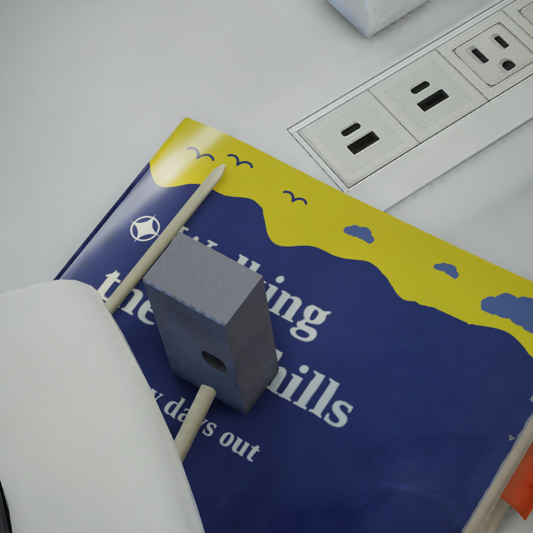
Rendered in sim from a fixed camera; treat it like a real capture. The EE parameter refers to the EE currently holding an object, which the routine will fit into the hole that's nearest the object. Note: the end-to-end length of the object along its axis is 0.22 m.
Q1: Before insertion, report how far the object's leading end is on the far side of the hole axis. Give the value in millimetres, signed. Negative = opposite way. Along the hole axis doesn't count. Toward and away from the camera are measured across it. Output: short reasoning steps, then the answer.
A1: Leading end at (209, 388), hole at (214, 362)
Gap along the axis ≈ 7.9 mm
Pushed straight in, it lands at (222, 370)
Its miss has a component of 1.5 px to the far side
Scale that way ≈ 0.95 px/mm
Offset = 1.5 / 0.95 = 1.6 mm
Final answer: 1.6
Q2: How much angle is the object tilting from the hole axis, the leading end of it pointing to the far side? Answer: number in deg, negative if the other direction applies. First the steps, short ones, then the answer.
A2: If it were straight, the object would be seen about 73° from end-on
It's seen about 74° from end-on
Its rear end leans 74 - 73 = 1° to the far side, so its leading end points to the near side
Final answer: -1
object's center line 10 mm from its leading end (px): (196, 415)
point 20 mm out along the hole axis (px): (179, 408)
